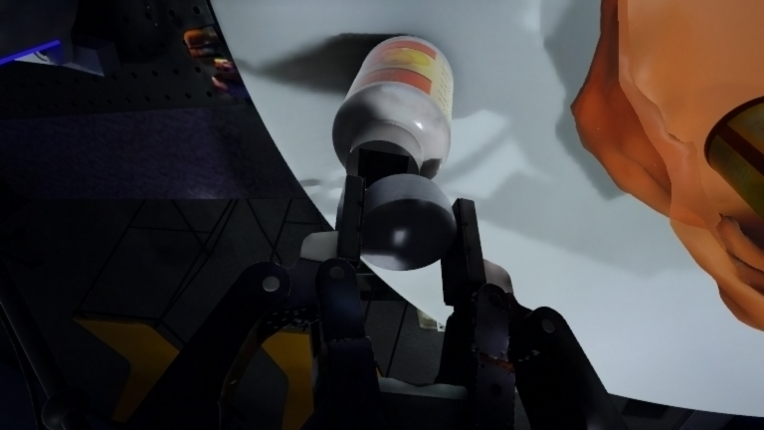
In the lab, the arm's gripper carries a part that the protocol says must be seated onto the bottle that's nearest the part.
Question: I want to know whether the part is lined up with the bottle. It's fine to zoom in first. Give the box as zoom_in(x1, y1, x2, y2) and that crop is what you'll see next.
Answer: zoom_in(330, 120, 510, 300)
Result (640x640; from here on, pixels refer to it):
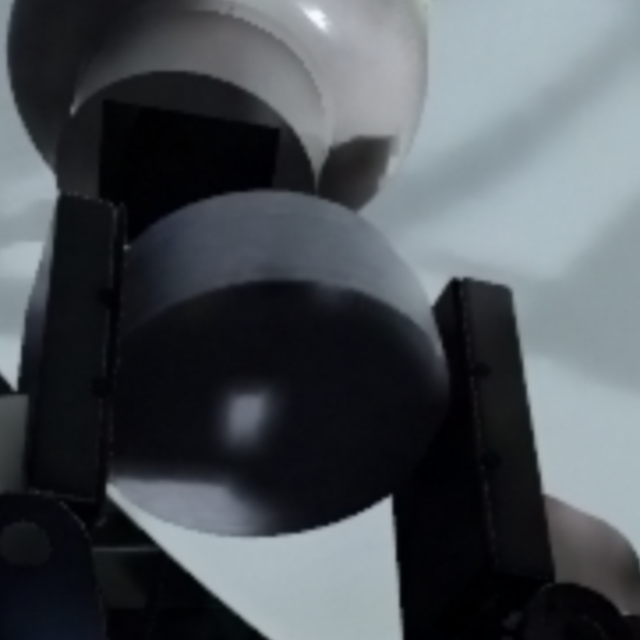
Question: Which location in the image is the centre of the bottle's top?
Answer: (184, 186)
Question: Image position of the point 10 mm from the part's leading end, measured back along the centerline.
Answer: (262, 379)
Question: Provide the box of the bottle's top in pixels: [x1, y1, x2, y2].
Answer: [54, 69, 316, 289]
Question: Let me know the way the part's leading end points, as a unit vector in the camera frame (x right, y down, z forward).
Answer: [-0.05, -0.67, 0.74]
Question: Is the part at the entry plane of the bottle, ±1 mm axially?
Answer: no
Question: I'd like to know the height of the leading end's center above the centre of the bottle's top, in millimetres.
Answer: 14.2
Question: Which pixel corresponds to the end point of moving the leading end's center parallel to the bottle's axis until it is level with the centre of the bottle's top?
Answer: (268, 242)
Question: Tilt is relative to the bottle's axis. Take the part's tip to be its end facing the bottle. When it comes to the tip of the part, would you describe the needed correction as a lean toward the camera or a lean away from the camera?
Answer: Toward
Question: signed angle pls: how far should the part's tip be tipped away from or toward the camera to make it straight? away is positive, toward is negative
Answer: -2.0°
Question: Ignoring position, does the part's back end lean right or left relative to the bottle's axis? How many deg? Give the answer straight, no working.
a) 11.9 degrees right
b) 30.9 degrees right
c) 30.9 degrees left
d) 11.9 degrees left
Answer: a
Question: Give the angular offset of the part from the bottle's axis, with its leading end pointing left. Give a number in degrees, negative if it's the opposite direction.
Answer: 11.9
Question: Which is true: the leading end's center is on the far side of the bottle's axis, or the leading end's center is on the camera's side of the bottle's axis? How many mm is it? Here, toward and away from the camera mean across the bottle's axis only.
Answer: 5.5 mm to the far side
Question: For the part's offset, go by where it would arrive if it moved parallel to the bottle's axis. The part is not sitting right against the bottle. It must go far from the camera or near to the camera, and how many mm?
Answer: Near to the camera, by 5.5 mm.
